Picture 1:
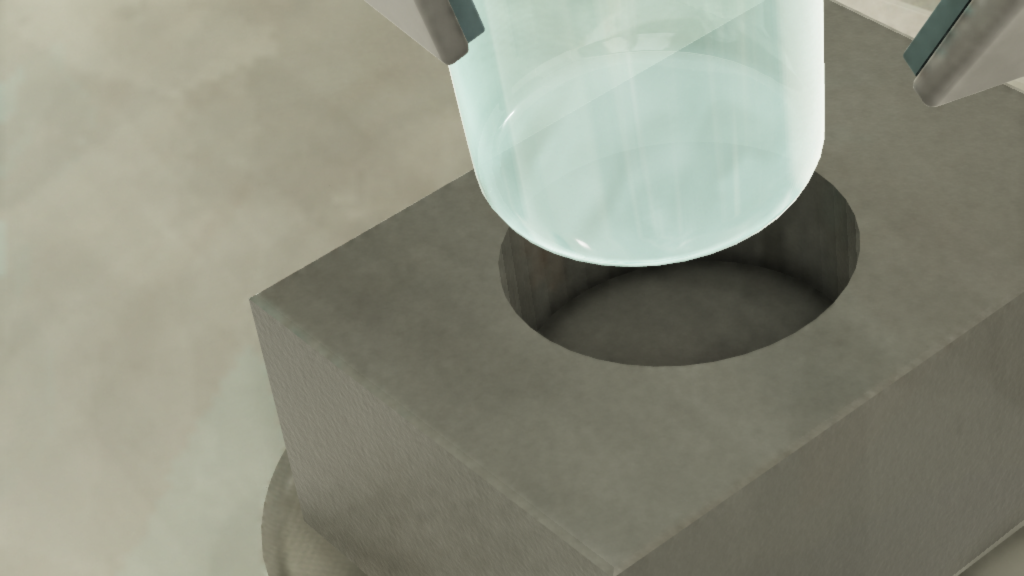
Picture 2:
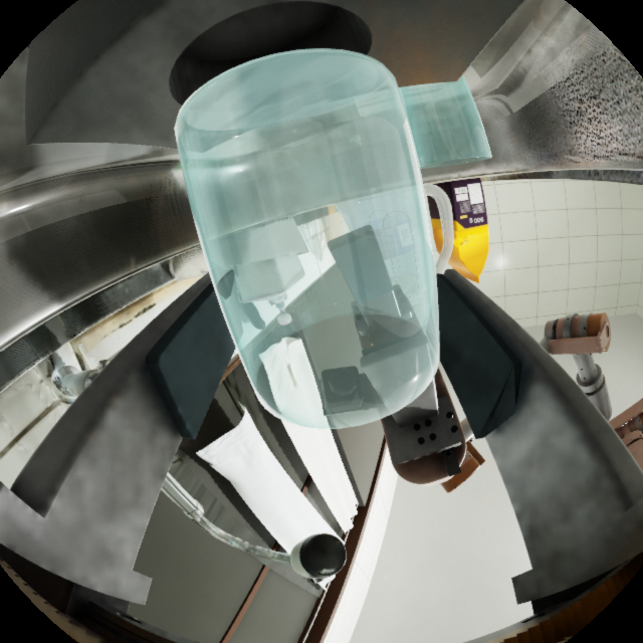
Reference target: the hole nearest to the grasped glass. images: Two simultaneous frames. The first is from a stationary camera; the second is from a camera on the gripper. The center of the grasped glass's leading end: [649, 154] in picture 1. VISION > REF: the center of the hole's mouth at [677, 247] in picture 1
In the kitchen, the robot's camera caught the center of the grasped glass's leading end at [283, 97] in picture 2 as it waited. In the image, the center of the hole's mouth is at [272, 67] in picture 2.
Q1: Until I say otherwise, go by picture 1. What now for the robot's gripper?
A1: Swing the grasped glass's back end 4.9 degrees away from the camera, pivoting on its leading end. Move the grasped glass 3 mm right and 6 mm towards the camera. Then guide it straight in.
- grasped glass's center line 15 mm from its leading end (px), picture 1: [639, 74]
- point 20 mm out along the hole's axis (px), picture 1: [666, 137]
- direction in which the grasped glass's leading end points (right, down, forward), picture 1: [0.13, 0.72, 0.68]
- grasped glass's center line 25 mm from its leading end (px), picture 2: [306, 193]
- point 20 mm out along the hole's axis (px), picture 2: [291, 128]
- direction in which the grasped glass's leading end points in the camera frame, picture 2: [-0.22, -0.87, -0.44]
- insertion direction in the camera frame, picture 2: [-0.27, -0.89, -0.38]
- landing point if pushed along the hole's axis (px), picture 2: [269, 56]
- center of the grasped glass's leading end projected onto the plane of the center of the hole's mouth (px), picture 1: [657, 226]
